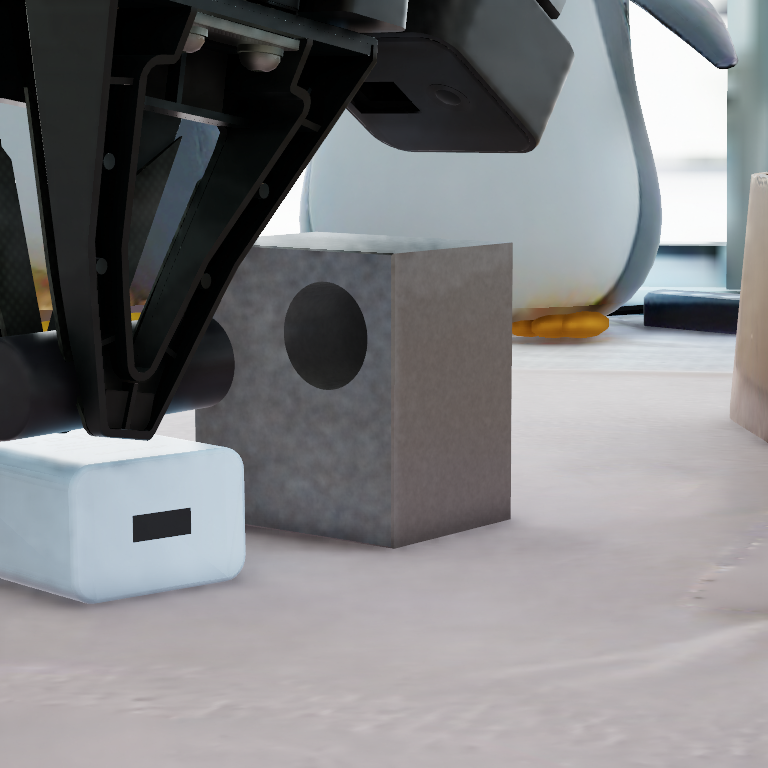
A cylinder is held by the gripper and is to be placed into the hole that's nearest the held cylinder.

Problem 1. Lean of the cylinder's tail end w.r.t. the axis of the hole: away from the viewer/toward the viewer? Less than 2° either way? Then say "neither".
neither
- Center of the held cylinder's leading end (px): (202, 360)
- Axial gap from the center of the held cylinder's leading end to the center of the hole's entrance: 34.7 mm
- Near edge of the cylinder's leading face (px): (236, 355)
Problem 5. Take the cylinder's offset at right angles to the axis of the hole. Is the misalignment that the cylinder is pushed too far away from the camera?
Yes
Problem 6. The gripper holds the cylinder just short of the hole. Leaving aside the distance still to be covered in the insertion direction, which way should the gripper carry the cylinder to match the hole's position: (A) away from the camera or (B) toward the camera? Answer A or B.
B
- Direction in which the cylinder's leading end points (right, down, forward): [0.63, -0.11, 0.77]
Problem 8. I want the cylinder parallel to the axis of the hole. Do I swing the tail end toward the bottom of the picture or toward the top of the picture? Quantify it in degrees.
0°
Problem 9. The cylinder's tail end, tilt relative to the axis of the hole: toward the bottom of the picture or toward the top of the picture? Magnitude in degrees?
0°
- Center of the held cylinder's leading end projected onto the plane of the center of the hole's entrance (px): (322, 343)
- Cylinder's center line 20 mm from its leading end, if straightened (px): (126, 370)
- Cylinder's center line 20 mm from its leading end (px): (125, 371)
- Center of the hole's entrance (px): (325, 335)
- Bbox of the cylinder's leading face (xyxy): [168, 313, 237, 407]
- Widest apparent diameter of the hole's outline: 109 px
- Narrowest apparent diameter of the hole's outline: 83 px
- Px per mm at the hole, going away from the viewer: 3.9
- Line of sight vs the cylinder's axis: 44°
